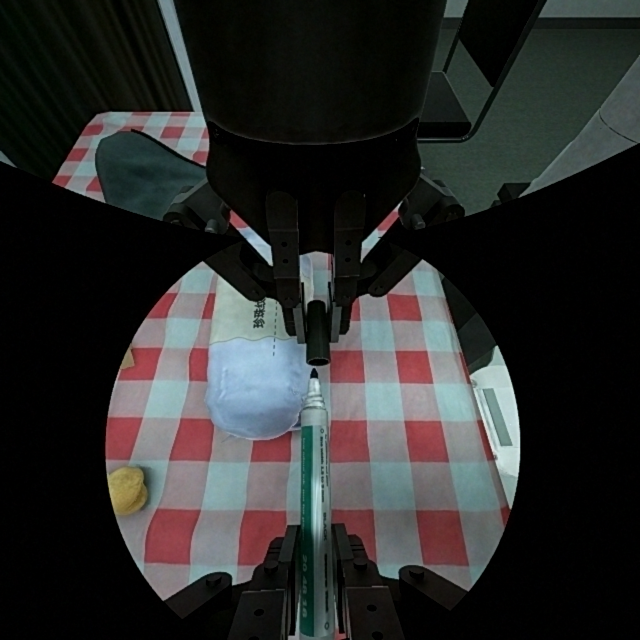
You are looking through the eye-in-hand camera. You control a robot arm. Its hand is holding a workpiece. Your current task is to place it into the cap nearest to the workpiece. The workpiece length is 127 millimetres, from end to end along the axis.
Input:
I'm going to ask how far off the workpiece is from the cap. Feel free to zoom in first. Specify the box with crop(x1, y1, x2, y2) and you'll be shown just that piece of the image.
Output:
crop(260, 330, 360, 430)
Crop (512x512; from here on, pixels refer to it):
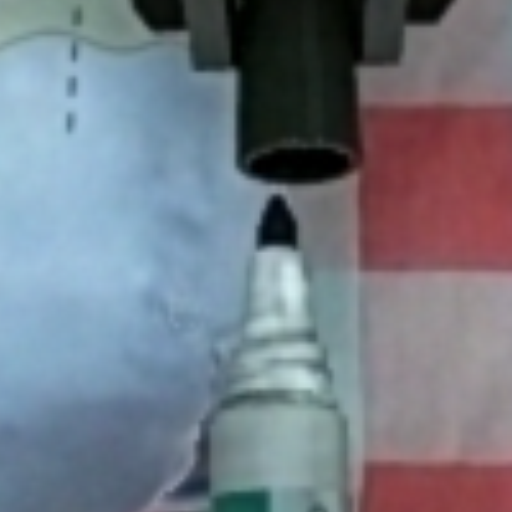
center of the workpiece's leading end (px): (277, 195)
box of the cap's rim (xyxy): [250, 146, 351, 181]
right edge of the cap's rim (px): (351, 162)
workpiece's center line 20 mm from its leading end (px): (279, 359)
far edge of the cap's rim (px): (301, 181)
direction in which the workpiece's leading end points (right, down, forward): [-0.02, -0.88, 0.48]
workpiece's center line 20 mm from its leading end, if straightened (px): (283, 359)
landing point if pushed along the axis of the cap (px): (276, 165)
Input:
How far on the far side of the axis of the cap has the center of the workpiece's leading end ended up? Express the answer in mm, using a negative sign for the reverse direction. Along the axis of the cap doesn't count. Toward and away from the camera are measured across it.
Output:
0.0
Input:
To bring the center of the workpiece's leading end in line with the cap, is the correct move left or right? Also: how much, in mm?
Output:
3.1 mm right
